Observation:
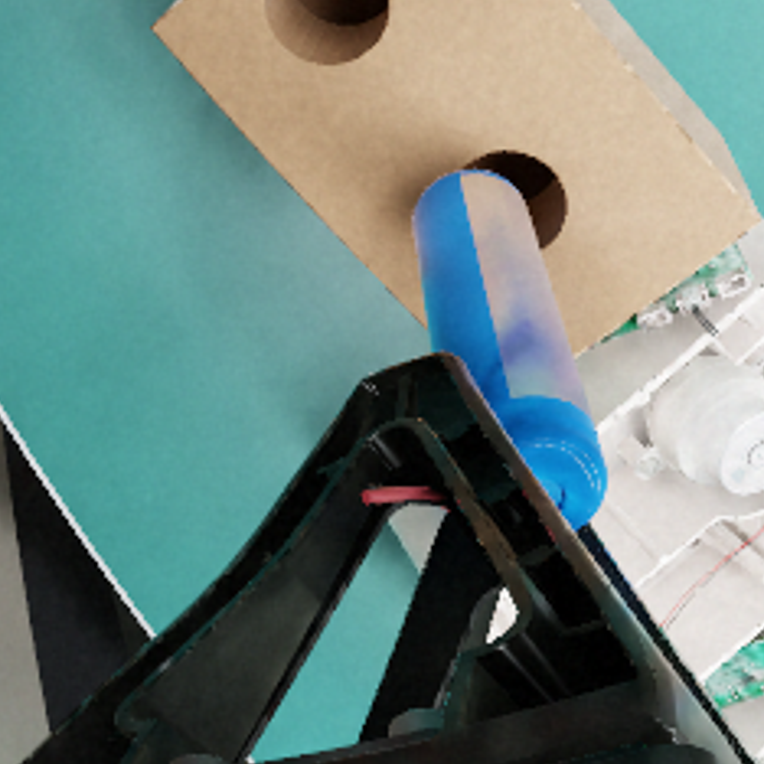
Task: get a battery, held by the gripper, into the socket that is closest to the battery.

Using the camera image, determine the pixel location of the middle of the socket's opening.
(506, 207)
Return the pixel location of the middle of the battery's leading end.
(468, 216)
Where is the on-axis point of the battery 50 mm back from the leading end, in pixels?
(515, 416)
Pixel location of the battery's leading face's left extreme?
(411, 218)
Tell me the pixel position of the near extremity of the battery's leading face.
(471, 166)
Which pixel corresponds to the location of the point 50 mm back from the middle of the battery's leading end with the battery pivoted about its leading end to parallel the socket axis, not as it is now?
(458, 377)
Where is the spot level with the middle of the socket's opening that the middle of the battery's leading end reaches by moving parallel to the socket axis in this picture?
(469, 203)
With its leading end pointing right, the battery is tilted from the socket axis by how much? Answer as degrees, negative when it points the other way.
-8
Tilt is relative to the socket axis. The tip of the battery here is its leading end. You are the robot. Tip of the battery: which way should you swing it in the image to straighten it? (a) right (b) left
a
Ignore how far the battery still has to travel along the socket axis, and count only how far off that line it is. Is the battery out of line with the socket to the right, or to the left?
left
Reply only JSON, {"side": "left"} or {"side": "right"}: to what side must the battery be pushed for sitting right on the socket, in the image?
{"side": "right"}
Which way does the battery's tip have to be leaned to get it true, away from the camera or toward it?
Away
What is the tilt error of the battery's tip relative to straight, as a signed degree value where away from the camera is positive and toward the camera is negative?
-7°
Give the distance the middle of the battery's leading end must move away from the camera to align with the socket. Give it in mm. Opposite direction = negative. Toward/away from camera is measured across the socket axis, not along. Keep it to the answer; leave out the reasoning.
0.4
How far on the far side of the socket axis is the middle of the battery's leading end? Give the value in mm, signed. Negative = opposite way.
-0.4
